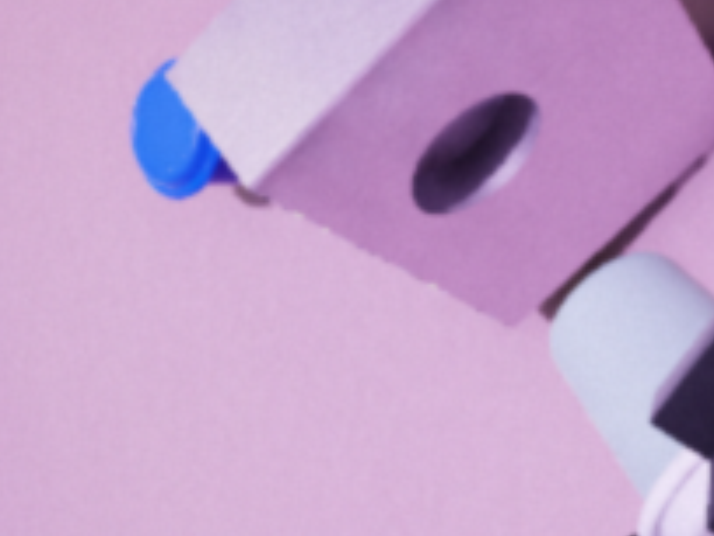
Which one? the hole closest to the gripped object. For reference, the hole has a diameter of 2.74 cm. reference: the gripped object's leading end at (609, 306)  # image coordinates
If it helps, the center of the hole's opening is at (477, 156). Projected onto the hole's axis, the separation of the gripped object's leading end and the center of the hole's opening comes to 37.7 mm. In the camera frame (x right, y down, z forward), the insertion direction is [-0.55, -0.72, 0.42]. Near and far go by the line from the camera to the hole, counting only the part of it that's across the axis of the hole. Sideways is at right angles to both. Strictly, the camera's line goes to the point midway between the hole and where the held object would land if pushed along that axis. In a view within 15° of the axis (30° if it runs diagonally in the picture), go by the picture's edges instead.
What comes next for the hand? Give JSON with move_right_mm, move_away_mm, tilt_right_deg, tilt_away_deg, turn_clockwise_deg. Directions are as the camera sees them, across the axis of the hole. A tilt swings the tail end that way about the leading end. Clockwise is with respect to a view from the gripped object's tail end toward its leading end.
{"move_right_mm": -0.3, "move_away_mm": 0.2, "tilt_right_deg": 0, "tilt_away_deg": 9, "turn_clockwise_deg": 0}
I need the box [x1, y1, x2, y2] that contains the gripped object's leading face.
[545, 246, 672, 362]
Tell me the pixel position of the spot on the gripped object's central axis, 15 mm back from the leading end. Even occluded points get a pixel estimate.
(664, 369)
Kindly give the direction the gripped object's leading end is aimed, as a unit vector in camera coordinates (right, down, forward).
[-0.49, -0.67, 0.56]
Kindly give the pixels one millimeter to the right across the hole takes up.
5.8
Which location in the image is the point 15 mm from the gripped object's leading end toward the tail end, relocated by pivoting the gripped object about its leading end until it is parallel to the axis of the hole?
(668, 374)
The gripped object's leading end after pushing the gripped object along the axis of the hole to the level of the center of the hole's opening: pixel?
(478, 154)
